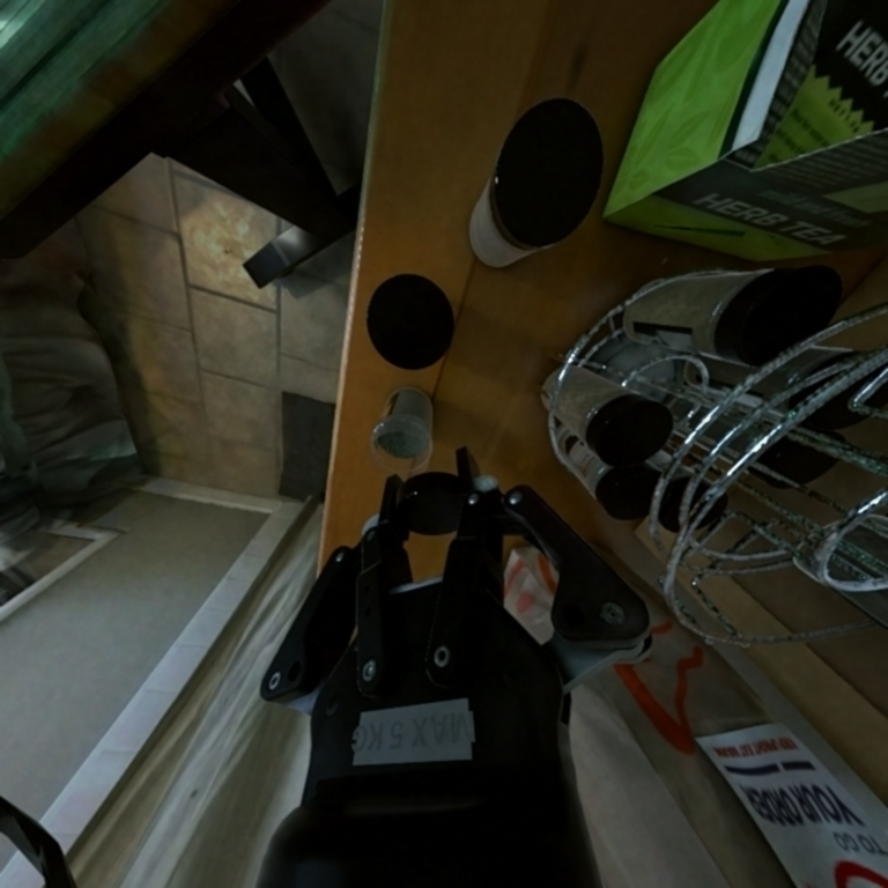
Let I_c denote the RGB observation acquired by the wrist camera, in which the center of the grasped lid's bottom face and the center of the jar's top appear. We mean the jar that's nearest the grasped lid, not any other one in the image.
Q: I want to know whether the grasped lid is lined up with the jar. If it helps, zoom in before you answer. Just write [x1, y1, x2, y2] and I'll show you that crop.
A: [340, 370, 540, 570]
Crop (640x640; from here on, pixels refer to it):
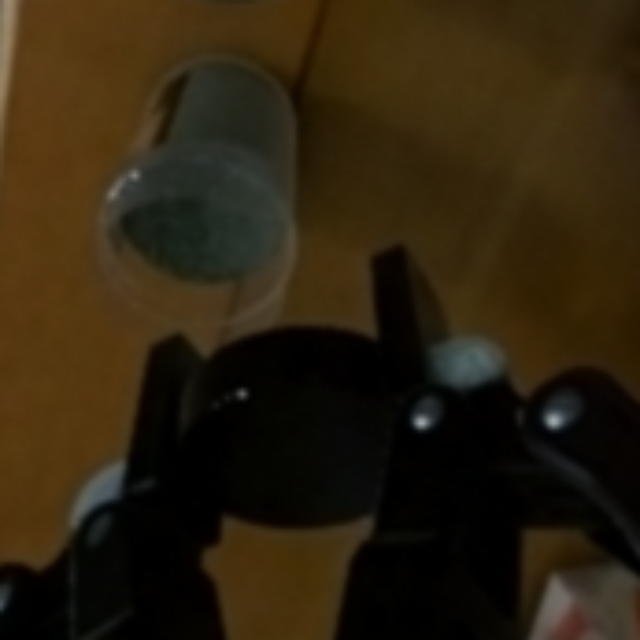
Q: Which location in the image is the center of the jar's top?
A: (196, 249)
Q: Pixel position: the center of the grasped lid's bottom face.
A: (304, 406)
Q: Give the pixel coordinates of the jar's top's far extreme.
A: (191, 329)
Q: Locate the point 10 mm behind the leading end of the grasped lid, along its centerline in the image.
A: (305, 452)
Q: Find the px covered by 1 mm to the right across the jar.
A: 4.6
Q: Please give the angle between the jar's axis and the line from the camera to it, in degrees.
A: 30.7
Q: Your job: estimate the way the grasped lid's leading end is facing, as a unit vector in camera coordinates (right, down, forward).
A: [-0.05, -0.65, 0.76]
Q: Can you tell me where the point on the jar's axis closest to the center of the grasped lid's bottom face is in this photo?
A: (172, 362)
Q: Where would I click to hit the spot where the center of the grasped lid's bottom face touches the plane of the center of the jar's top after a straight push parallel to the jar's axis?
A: (302, 288)
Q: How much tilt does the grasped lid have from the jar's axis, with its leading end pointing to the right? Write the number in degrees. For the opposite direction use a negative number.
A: -1.9
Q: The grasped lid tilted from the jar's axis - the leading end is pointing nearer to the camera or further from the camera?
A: Nearer
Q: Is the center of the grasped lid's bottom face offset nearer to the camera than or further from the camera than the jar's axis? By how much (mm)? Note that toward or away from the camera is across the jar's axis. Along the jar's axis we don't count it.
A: 8 mm further
